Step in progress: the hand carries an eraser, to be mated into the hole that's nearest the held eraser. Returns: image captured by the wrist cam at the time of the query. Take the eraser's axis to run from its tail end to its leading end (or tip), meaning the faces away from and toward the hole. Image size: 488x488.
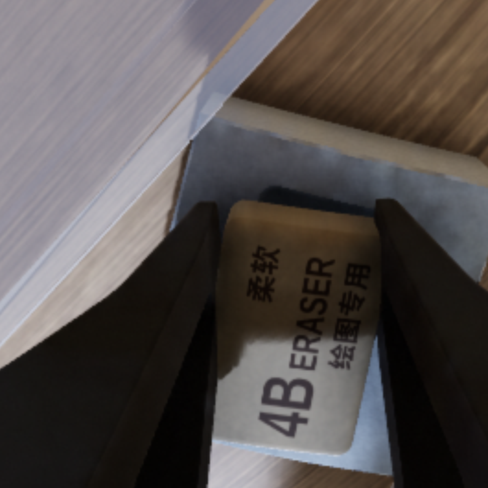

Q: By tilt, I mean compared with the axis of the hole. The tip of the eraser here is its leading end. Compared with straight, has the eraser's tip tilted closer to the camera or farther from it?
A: Farther from the camera.

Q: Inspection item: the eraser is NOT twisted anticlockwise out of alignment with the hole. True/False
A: False

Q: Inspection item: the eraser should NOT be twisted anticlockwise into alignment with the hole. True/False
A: True

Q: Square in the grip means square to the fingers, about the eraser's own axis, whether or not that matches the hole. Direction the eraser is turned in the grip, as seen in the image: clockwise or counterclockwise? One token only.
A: clockwise

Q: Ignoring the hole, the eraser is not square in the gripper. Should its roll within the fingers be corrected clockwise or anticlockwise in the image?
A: Anticlockwise

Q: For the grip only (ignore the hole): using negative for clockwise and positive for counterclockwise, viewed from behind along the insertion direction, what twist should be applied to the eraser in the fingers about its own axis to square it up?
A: 10°

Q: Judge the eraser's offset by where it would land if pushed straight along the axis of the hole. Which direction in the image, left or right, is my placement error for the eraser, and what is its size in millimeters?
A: Left, 3 mm

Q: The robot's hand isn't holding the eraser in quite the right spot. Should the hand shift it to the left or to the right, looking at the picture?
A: It should shift it to the right.

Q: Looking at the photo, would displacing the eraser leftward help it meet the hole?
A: No
